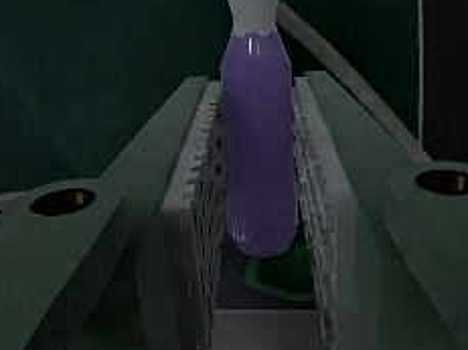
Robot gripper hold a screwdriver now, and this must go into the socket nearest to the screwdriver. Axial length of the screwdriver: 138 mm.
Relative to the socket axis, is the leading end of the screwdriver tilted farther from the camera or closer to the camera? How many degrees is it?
6° closer
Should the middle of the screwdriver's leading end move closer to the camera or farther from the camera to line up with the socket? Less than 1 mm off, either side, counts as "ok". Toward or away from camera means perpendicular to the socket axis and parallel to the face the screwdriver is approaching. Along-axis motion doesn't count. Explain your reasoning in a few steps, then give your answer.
Leading end at [264, 248], socket at [303, 268]
Gap along the axis ≈ 0.8 mm
Pushed straight in, it lands at [264, 251]
Its miss has a component of 18.2 px farther from the camera
Scale that way ≈ 2.13 px/mm
Offset = 18.2 / 2.13 = 8.5 mm
Answer: Closer
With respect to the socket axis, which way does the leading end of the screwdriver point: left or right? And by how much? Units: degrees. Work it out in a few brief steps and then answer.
Leading end at [264, 248]
50 mm back along its center line: [254, 23]
If it were straight, that would be at [250, 24]
The difference has a component of 2.8 px right
At about 4.89 px/mm, that's 2.8 / 4.89 = 0.6 mm
Its rear end leans asin(0.6 / 50) = 1° that way, so its leading end points left
Answer: 1° left
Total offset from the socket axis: 12.0 mm
